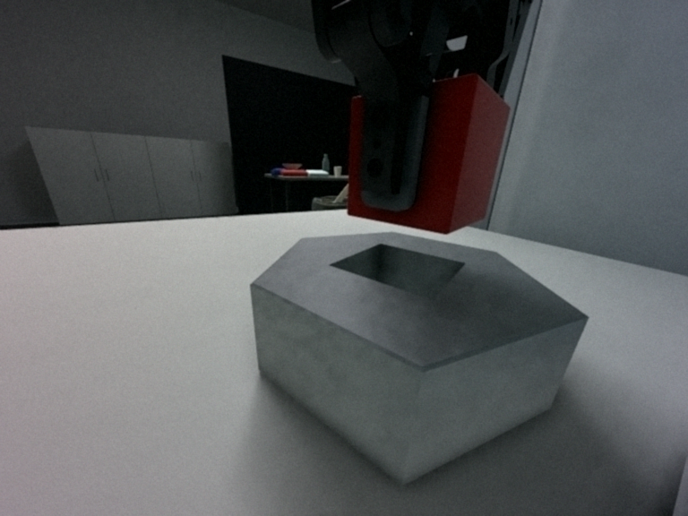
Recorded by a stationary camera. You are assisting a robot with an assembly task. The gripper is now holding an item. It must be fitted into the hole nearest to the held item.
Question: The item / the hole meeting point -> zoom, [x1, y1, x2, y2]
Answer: [260, 30, 560, 330]
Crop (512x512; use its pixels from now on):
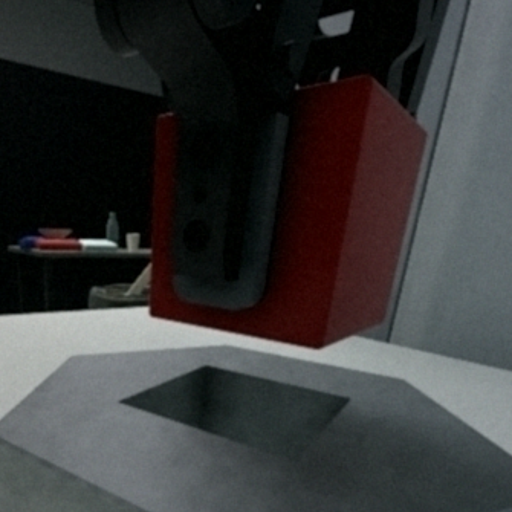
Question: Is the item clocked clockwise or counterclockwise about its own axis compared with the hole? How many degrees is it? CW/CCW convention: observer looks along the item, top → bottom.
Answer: clockwise, 4.9 deg
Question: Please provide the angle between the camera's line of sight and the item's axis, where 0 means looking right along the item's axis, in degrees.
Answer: 80.5 deg
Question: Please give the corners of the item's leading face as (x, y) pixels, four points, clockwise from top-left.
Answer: (146, 317), (237, 303), (384, 324), (320, 352)
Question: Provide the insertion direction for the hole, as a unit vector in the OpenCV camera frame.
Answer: [-0.04, 0.94, 0.34]
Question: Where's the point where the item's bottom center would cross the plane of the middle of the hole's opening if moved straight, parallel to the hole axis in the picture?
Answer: (257, 398)
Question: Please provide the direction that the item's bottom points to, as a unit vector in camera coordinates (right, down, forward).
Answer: [-0.04, 0.94, 0.34]
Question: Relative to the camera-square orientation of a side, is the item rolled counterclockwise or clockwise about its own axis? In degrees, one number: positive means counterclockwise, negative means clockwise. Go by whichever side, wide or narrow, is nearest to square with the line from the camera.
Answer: -25.7
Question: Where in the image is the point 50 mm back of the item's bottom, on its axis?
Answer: (295, 122)
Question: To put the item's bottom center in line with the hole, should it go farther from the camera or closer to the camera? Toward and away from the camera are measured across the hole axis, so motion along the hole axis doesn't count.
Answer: closer
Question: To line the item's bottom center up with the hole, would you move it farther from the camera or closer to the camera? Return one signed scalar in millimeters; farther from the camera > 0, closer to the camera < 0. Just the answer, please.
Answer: -3.3
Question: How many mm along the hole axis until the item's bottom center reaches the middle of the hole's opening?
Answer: 24.2 mm
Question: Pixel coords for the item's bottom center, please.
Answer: (267, 321)
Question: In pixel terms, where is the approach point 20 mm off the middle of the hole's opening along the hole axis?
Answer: (246, 335)
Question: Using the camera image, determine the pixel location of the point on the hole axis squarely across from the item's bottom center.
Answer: (248, 321)
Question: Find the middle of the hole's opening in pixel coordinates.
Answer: (238, 400)
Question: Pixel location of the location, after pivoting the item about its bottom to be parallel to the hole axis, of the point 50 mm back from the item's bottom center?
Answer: (294, 122)
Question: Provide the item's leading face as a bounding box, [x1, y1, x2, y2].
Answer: [146, 303, 384, 352]
